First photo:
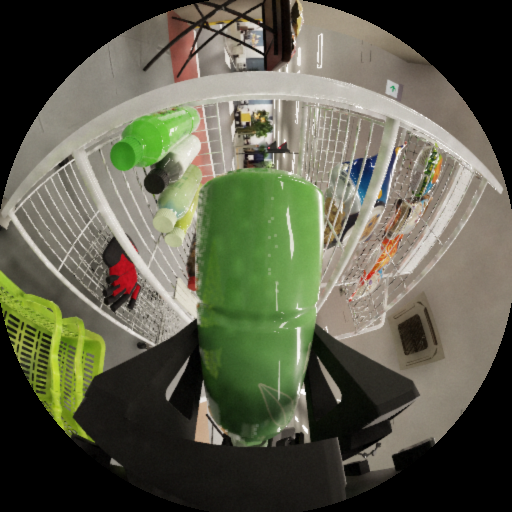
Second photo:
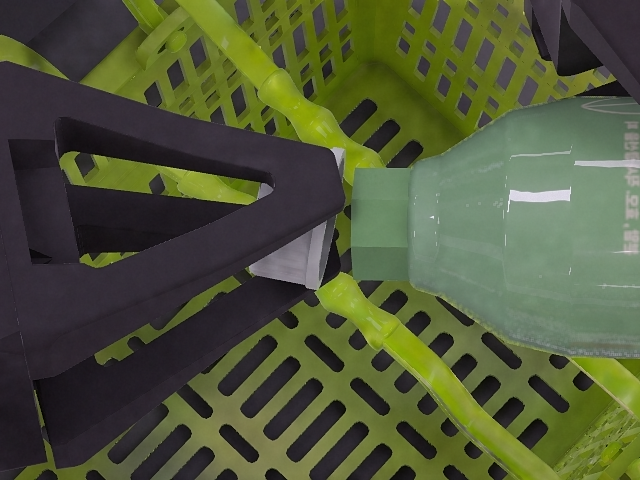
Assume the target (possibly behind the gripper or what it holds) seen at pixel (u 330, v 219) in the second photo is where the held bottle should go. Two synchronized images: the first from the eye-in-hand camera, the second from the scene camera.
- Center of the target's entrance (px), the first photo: [250, 437]
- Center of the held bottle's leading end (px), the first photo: [250, 433]
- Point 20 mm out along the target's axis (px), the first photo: [248, 423]
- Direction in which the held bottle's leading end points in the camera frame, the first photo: [-0.04, 1.00, 0.07]
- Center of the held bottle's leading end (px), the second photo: [355, 224]
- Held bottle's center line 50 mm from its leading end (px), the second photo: [580, 227]
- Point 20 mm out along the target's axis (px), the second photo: [418, 236]
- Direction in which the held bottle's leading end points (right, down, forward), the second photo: [-0.99, -0.01, 0.10]
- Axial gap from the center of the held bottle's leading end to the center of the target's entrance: 6 mm
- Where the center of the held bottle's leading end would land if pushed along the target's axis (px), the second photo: [330, 219]
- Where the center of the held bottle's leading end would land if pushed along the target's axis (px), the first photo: [250, 437]
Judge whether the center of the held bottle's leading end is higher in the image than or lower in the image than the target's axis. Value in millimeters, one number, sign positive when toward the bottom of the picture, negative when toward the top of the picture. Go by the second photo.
0
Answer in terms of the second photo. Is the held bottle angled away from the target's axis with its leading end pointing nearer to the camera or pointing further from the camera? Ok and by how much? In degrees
Further, 3°
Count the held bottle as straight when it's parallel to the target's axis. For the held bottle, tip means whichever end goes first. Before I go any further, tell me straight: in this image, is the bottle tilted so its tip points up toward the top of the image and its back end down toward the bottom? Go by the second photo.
No
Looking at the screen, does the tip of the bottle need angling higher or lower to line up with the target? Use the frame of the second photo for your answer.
Higher
